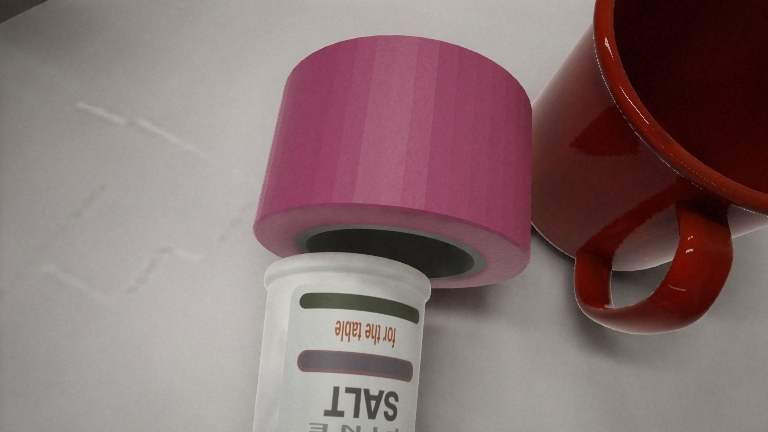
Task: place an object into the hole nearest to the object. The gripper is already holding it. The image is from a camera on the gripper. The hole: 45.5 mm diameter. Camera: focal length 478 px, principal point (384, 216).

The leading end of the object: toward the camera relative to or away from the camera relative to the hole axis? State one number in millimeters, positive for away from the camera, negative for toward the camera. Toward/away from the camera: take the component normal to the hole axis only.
4.0
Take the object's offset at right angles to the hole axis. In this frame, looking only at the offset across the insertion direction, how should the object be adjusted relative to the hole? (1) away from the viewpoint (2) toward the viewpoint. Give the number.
2
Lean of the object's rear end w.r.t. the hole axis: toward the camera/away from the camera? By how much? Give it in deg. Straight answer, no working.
toward, 5°
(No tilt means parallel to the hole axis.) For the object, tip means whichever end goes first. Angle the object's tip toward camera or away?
toward
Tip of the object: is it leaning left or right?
Left.
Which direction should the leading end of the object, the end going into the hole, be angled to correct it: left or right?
right
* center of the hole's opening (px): (389, 257)
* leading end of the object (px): (349, 278)
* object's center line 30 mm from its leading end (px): (337, 395)
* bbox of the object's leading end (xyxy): [266, 249, 430, 300]
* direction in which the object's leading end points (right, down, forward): [0.07, -0.91, 0.42]
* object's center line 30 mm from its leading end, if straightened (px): (332, 394)
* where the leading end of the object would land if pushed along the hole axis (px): (352, 256)
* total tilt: 5°
